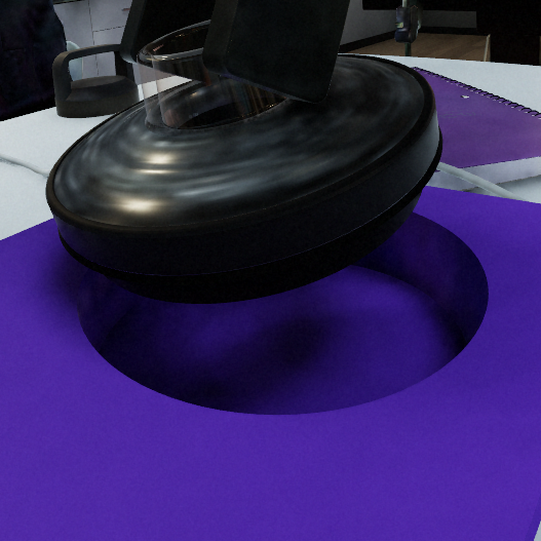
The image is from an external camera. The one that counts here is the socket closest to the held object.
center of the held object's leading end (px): (251, 189)
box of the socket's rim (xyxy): [77, 193, 488, 414]
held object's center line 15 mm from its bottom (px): (233, 123)
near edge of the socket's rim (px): (290, 414)
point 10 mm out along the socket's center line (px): (281, 225)
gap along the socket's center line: 14.6 mm
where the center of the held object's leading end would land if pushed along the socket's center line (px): (254, 253)
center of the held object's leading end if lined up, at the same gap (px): (280, 203)
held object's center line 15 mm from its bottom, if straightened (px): (247, 118)

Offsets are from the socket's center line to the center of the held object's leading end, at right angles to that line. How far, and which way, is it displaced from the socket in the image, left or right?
5.6 mm left

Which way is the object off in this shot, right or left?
It's off to the left.

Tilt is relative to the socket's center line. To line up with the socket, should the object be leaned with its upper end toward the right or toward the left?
Its upper end should be leaned toward the right.

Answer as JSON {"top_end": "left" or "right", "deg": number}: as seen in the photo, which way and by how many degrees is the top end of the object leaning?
{"top_end": "left", "deg": 10}

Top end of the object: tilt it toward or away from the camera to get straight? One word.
away

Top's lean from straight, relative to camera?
7° toward the camera.

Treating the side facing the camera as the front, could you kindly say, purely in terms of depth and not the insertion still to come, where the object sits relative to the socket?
Behind it
